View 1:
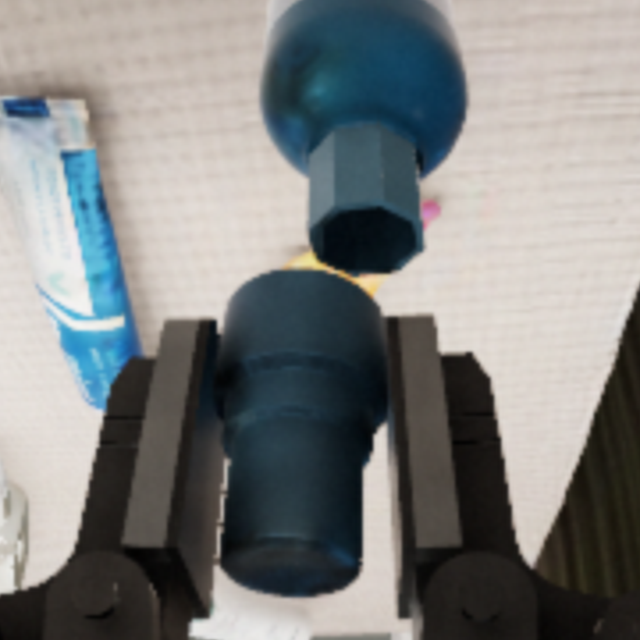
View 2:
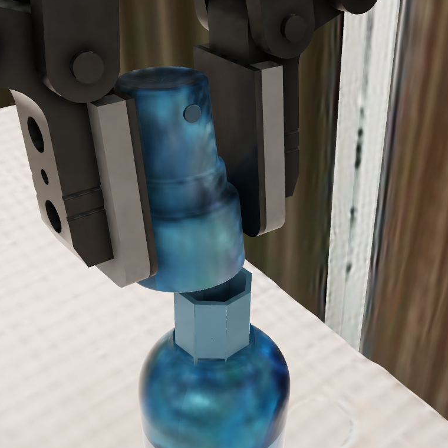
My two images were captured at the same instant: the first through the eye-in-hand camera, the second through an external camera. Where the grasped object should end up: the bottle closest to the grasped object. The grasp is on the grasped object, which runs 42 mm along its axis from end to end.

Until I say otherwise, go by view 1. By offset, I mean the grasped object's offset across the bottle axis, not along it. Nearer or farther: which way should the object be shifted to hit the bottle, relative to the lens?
Nearer
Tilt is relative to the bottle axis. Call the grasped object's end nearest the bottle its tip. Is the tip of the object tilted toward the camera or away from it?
away
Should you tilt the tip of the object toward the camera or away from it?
toward
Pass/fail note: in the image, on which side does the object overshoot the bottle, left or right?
Left
